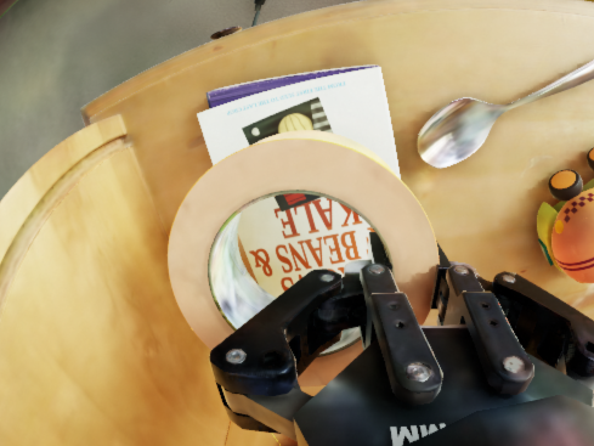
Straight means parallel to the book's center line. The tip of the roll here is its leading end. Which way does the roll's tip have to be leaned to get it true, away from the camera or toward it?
Toward
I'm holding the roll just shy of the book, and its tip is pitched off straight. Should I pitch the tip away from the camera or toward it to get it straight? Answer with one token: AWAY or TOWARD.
TOWARD
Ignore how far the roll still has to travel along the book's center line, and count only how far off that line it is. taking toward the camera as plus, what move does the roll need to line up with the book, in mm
-4 mm
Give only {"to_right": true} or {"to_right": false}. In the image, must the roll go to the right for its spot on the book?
{"to_right": true}
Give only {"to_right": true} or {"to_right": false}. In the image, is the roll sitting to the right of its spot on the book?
{"to_right": false}
